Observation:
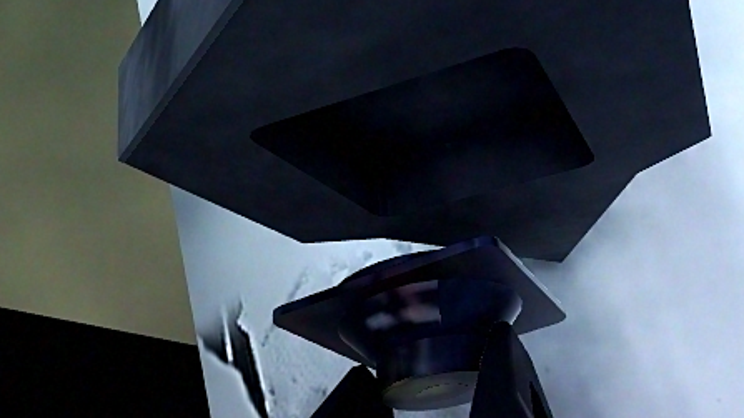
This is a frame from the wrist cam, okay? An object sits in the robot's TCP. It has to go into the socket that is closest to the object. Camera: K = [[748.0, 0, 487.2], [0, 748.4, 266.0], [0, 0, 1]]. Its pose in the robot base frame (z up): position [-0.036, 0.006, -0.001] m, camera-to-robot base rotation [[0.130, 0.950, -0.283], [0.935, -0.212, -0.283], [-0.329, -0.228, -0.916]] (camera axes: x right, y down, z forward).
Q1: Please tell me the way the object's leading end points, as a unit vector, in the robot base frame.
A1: [-0.99, -0.10, -0.14]
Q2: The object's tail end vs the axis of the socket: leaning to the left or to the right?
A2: Right
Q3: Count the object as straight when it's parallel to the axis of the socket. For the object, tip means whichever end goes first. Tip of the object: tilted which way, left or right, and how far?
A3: 2° to the left
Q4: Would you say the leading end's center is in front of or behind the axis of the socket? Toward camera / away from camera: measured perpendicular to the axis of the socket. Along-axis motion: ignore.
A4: Behind
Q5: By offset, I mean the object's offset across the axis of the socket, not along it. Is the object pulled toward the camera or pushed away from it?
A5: pushed
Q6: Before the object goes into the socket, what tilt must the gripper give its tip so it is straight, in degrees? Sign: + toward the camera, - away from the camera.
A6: +9°
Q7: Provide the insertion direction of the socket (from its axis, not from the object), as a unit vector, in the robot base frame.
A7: [-1.00, 0.00, 0.00]
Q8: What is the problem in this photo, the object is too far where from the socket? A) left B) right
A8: A
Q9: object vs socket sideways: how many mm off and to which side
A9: 6.1 mm, left
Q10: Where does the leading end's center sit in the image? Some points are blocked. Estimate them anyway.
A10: (427, 292)
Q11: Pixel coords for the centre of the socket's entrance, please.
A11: (439, 149)
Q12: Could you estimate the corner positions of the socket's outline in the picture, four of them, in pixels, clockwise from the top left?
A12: (239, 133), (527, 41), (598, 162), (382, 219)
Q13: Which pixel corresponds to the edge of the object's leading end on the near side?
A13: (419, 246)
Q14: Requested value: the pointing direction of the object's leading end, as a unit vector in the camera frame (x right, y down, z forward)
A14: [-0.17, -0.89, 0.43]
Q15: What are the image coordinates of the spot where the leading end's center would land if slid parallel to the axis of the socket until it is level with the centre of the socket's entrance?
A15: (418, 215)
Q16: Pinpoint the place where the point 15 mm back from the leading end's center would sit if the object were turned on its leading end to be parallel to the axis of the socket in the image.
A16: (434, 354)
